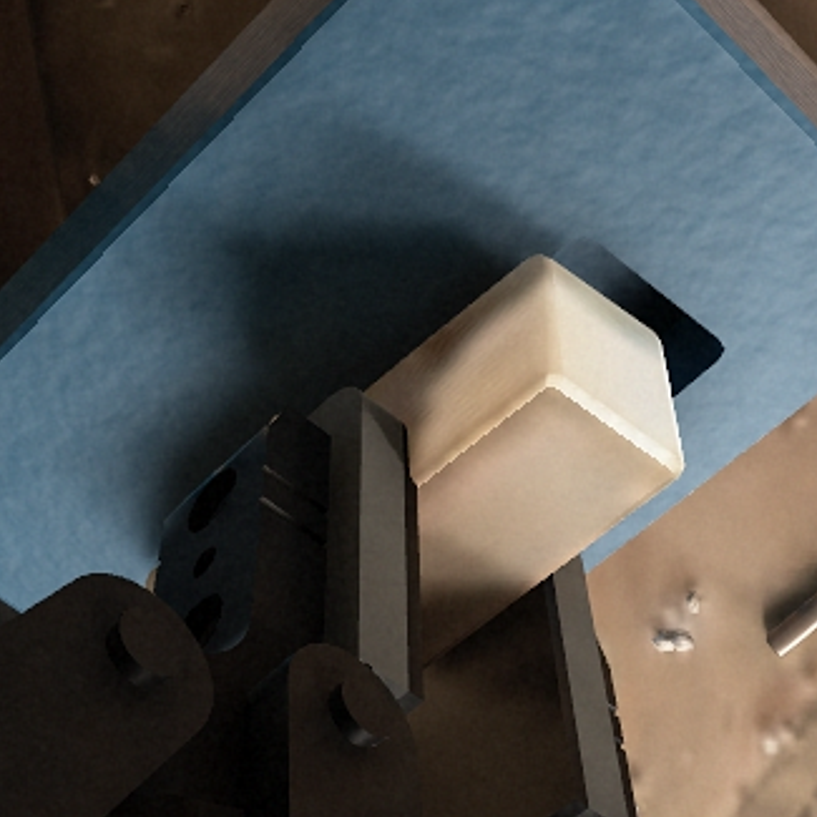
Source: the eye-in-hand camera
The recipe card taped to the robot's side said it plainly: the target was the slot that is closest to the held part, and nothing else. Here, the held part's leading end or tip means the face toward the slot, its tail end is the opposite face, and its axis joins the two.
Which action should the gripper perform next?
Swing the held part's tail end 6.5° to the near side, pivoting on its leading end. Move the held part 4.9 mm right and 3.8 mm to the far side. Then guide it straight in.

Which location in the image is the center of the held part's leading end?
(389, 464)

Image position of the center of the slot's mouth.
(436, 480)

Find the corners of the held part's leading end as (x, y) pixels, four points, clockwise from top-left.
(142, 574), (543, 236), (666, 342), (264, 651)

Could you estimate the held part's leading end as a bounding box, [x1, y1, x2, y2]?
[142, 236, 666, 651]

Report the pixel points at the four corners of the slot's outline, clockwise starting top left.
(167, 594), (588, 220), (732, 355), (309, 697)

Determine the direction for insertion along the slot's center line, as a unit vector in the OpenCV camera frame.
[0.02, -0.53, 0.85]

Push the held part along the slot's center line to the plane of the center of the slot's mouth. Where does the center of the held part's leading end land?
(390, 447)
